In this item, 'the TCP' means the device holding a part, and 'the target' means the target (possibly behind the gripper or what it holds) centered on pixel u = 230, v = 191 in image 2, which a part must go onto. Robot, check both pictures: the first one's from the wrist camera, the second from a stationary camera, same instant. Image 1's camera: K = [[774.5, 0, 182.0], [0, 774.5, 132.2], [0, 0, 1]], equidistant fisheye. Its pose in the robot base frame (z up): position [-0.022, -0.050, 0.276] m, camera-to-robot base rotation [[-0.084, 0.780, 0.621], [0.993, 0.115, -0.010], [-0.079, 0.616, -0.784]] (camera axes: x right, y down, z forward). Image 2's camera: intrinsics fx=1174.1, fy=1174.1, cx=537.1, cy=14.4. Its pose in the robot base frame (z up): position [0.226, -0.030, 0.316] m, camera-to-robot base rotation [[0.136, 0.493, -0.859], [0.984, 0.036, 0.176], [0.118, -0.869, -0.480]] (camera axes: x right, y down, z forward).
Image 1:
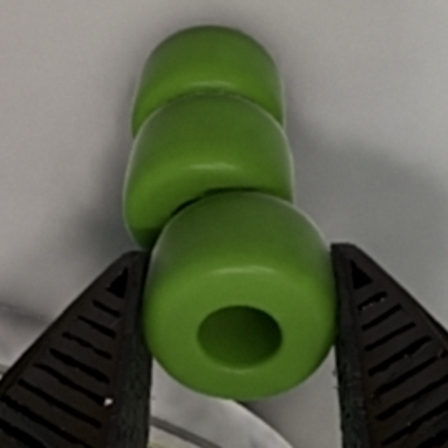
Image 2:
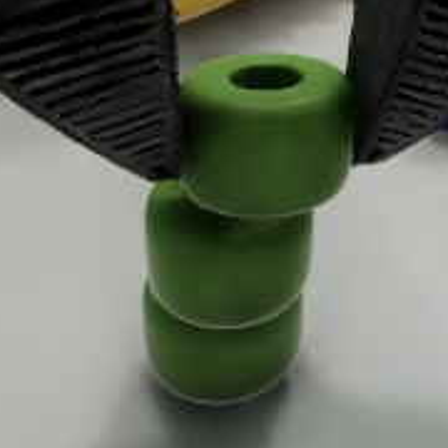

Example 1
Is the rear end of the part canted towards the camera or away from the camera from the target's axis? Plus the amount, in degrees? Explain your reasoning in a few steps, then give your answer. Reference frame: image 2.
If it were straight, the part would be seen about 52° from end-on
It's seen about 64° from end-on
Its rear end leans 64 - 52 = 12° away from the camera, so its leading end points towards the camera
Answer: Away, 12°
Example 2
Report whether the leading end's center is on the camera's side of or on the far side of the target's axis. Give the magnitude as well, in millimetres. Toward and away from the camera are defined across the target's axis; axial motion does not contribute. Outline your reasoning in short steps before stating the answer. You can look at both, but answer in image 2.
Image 2: leading end at (265,184), target at (230,191)
Image 1: leading end at (241,259), target at (206,226)
Let g be the gap along the axis, d the offset away from image 2's camera, and s the offset to the right in image 2
s ≈ 5.8 mm
In image 2 it looks 0.8 mm out along the axis: 0.79 g + 0.61 d - 0.01 s = 0.8
In image 1 it looks 4.7 mm out along the axis: 0.71 g - 0.71 d - 0.02 s = 4.7
Solving: g = 3.6 mm, d = -3.2 mm
Answer: Camera's side, 3.2 mm
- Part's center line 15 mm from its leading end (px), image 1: (240,320)
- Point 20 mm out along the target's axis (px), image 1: (198,327)
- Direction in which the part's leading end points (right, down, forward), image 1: [0.08, -0.44, 0.89]
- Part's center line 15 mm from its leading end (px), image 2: (266,100)
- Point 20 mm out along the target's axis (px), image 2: (229,91)
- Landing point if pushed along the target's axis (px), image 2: (265,201)
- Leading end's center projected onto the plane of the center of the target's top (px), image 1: (242,242)
